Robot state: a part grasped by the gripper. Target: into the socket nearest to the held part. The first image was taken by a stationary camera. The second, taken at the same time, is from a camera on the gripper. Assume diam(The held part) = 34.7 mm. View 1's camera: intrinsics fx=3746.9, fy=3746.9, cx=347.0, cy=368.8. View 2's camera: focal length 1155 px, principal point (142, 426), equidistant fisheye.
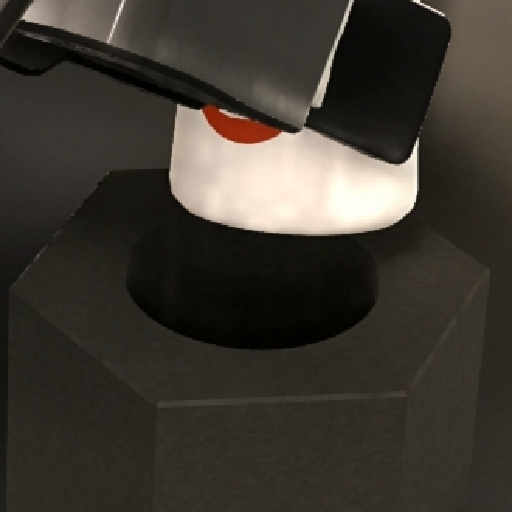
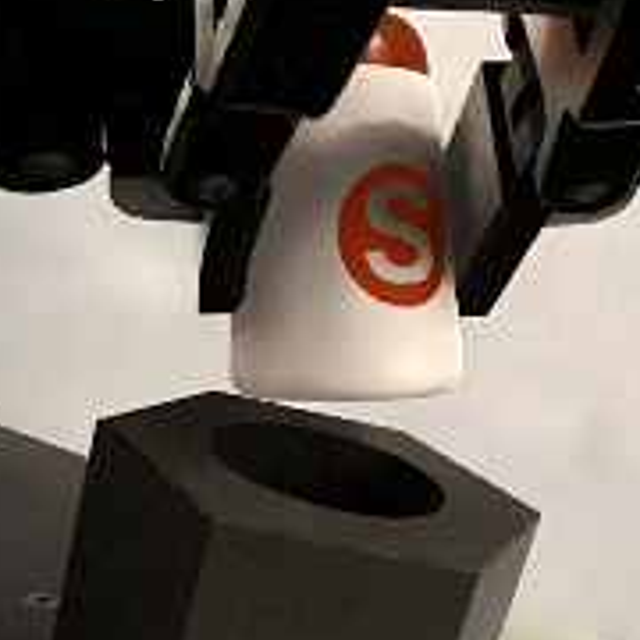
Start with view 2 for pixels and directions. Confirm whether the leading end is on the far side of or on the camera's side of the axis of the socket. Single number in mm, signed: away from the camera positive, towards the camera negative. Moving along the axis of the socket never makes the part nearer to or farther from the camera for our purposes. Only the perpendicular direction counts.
5.7

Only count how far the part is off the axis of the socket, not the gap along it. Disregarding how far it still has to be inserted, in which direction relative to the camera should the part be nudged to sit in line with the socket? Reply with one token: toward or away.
toward

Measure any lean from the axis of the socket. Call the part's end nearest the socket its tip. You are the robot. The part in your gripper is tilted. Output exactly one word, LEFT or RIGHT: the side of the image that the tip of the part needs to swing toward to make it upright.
LEFT

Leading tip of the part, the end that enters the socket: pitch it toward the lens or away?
Away

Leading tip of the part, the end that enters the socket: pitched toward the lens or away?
Toward the lens

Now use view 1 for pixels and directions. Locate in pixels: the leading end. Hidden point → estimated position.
(291, 209)

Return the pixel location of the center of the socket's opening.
(252, 276)

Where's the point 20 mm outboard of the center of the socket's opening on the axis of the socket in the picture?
(259, 155)

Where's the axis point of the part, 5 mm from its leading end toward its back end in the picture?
(294, 174)

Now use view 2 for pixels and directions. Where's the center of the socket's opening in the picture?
(327, 466)

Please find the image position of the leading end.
(346, 394)

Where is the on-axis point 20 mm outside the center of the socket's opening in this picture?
(361, 335)

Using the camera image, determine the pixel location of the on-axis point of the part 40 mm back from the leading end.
(337, 126)

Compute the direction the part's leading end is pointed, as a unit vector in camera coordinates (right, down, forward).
[0.03, 1.00, 0.09]

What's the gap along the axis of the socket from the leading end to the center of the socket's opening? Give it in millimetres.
9.7 mm

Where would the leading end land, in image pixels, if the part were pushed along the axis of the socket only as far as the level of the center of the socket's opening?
(330, 455)

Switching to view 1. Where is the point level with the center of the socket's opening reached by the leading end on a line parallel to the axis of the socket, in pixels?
(288, 267)

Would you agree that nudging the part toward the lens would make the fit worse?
No

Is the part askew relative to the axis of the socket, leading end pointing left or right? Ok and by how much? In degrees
0.0°
